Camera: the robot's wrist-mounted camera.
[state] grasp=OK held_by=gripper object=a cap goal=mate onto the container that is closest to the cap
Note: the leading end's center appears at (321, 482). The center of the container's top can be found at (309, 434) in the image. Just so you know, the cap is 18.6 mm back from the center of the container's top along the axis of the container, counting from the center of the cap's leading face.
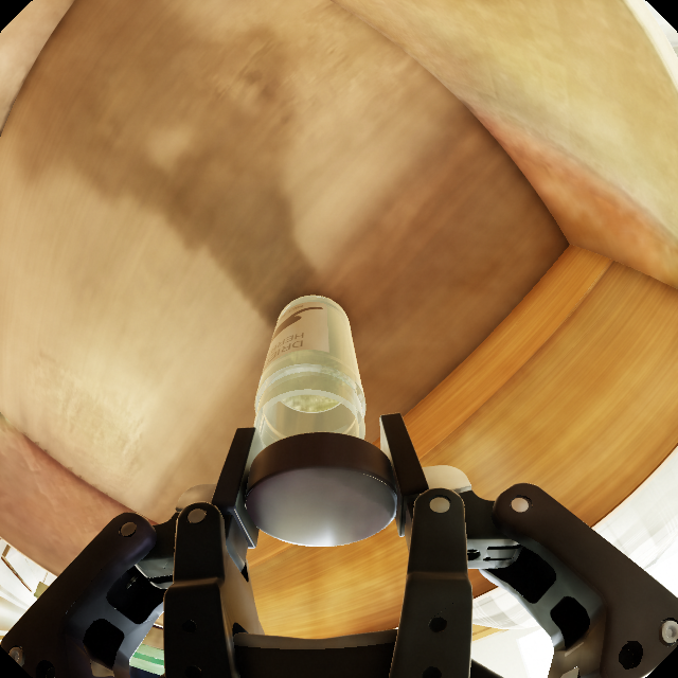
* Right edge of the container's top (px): (365, 433)
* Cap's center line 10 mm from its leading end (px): (322, 509)
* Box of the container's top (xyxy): [254, 389, 366, 469]
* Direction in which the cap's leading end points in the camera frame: [-0.06, -0.45, 0.89]
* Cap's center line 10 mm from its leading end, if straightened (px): (322, 509)
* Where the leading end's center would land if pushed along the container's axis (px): (320, 440)

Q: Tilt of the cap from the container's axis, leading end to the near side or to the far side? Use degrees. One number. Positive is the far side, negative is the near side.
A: 0

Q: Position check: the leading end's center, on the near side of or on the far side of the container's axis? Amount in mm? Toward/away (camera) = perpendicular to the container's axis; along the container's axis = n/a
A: 2.9 mm to the far side

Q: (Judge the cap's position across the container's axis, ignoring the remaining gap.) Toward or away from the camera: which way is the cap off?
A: Away from the camera

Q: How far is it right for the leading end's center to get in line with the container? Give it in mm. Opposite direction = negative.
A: -3.7
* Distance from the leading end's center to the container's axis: 4.7 mm
